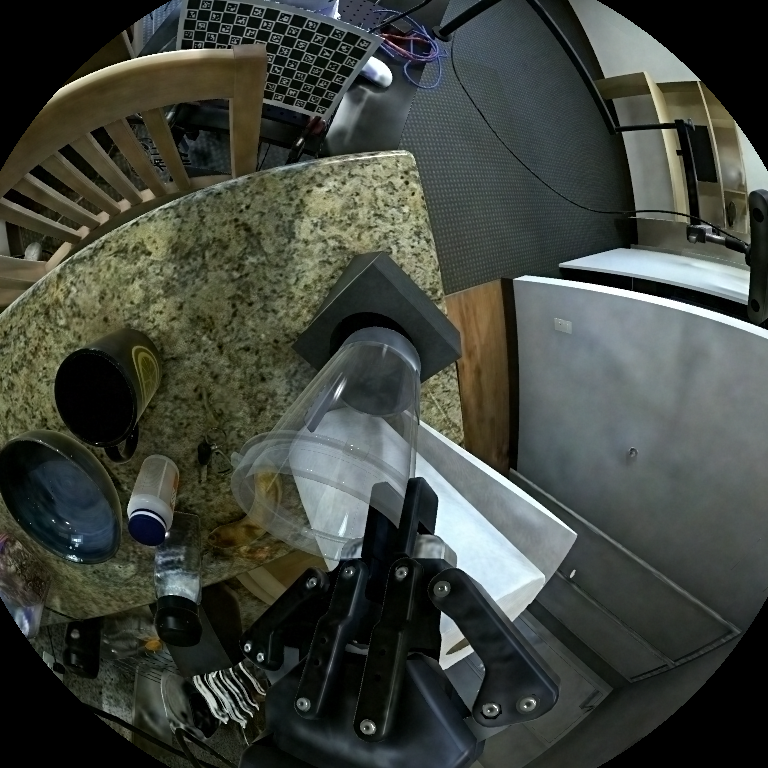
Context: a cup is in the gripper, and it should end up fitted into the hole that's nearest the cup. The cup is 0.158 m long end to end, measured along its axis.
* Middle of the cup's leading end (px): [379, 363]
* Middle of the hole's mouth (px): [370, 351]
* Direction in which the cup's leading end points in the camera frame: [0.19, -0.58, 0.79]
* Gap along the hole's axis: 6.3 mm
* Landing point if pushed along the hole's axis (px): [381, 359]
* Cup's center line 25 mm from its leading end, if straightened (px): [374, 379]
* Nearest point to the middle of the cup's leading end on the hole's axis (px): [369, 355]
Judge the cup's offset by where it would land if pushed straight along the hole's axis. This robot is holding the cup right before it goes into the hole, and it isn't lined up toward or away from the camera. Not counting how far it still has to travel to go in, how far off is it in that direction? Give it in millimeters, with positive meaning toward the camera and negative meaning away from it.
-3.6 mm
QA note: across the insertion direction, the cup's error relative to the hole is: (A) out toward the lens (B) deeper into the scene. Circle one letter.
B
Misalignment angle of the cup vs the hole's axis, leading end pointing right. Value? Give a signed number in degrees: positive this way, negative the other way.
1
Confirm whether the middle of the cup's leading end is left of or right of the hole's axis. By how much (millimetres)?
11.3 mm right
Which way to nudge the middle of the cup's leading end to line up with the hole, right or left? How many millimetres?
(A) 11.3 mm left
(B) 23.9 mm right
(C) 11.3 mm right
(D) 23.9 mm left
A
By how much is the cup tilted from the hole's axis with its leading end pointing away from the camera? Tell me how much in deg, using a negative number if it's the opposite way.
0
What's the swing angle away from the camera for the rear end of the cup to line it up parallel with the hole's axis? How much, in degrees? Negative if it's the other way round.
0
